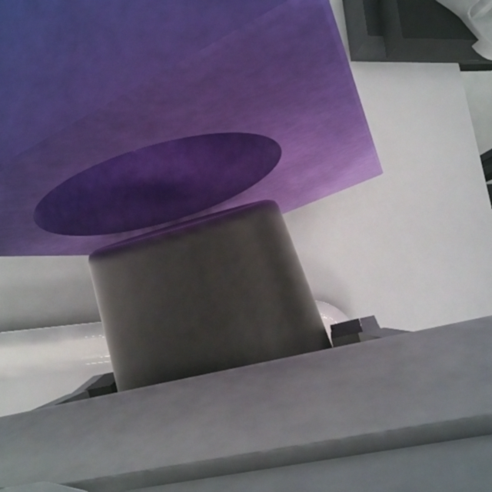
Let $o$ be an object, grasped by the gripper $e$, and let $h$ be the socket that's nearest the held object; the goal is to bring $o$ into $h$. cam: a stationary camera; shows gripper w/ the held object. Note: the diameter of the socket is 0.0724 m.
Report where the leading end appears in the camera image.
(183, 223)
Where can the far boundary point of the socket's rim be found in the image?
(175, 220)
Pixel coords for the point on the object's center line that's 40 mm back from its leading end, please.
(219, 340)
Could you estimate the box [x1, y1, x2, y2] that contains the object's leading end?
[87, 197, 274, 253]
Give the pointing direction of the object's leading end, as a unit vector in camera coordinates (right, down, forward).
[-0.28, -0.95, -0.12]
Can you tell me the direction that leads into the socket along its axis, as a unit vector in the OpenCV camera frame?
[-0.32, -0.94, 0.13]
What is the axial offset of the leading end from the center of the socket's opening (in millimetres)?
8.1 mm
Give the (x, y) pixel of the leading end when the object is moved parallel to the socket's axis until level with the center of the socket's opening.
(175, 200)
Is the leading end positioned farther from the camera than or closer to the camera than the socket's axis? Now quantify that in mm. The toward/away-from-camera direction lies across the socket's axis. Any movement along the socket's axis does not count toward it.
Farther, 10.6 mm
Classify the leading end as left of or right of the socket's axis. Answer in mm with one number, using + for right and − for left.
+2.2
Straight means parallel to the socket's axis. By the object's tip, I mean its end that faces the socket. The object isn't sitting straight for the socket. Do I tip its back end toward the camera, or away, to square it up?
Toward
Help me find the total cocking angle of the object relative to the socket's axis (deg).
14°
